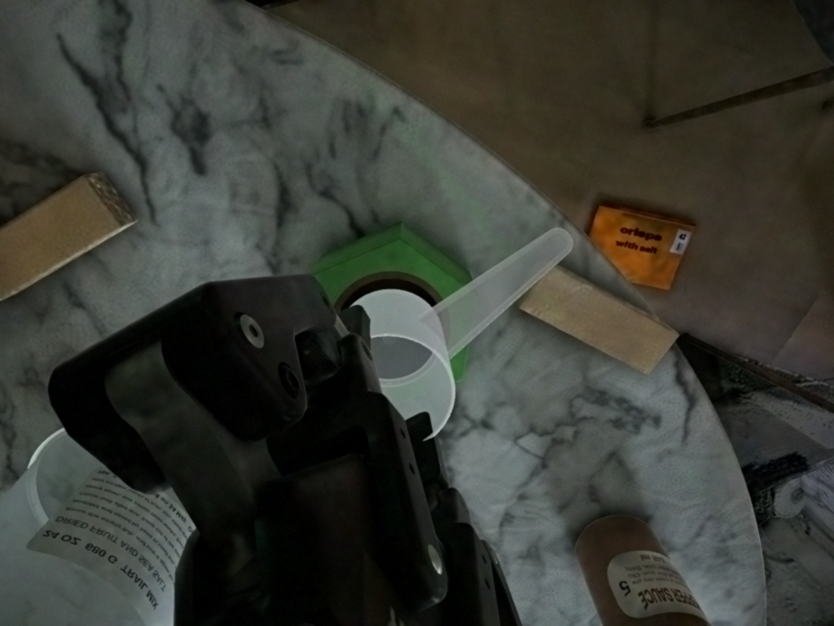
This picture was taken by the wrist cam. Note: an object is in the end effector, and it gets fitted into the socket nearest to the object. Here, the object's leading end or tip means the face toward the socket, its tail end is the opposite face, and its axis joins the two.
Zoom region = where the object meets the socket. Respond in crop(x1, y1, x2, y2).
crop(290, 220, 490, 420)
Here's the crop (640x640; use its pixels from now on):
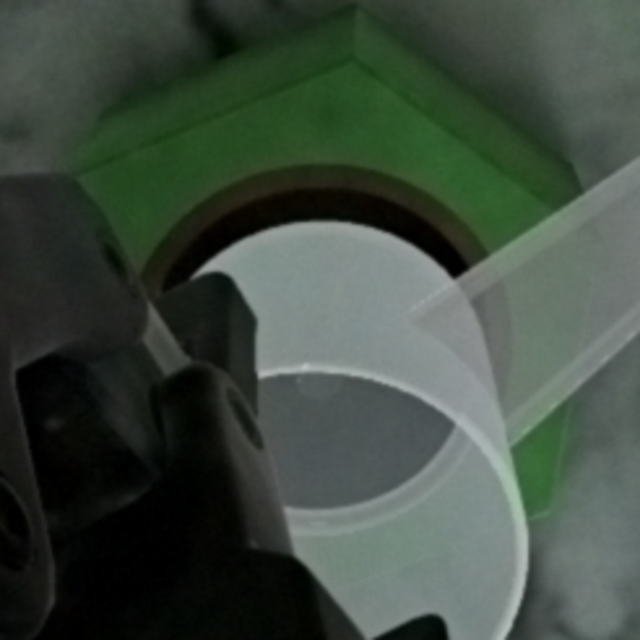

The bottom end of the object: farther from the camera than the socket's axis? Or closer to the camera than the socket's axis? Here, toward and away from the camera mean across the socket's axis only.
farther

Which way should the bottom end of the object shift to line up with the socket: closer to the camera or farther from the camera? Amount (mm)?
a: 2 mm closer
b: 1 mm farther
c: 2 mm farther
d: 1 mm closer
a

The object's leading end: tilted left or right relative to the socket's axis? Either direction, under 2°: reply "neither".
neither

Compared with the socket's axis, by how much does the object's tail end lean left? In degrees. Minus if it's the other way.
-1

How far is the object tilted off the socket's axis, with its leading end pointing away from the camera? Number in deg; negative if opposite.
0

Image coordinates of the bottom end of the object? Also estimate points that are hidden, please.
[319, 377]

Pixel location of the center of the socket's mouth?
[318, 353]

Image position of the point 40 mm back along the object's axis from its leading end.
[311, 529]

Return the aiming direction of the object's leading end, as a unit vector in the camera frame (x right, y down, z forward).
[-0.03, -0.37, 0.93]

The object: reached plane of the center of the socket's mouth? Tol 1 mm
no

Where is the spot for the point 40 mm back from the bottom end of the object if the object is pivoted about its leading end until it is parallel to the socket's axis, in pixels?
[307, 530]

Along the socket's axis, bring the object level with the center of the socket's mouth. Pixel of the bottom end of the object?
[320, 366]
